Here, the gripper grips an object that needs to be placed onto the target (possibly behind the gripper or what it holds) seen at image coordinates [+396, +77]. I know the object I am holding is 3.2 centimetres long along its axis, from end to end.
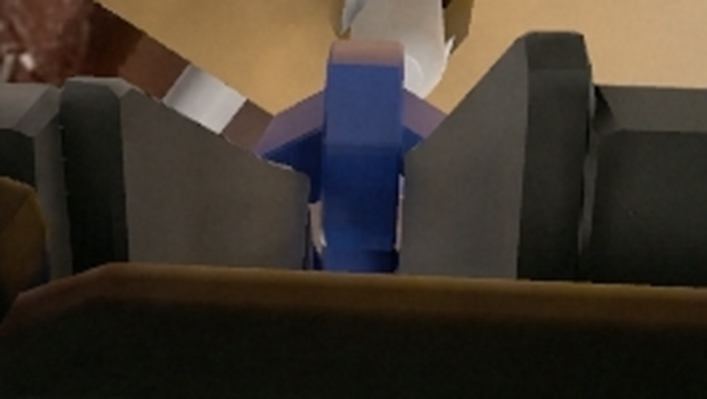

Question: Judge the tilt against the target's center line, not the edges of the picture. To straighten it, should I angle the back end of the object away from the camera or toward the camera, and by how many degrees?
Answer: Away from the camera, 13 degrees
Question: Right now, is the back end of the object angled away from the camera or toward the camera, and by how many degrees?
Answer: Toward the camera, 13 degrees
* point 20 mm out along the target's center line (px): (394, 191)
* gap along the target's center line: 15 mm
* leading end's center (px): (364, 201)
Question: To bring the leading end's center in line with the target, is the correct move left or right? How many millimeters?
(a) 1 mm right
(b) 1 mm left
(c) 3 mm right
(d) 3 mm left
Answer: c
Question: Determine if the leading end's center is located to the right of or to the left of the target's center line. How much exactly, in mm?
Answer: left, 3 mm
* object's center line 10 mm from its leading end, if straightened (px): (361, 268)
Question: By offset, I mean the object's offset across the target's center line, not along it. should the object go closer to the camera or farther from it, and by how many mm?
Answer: closer to the camera, 4 mm
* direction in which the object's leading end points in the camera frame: [0.05, -0.31, 0.95]
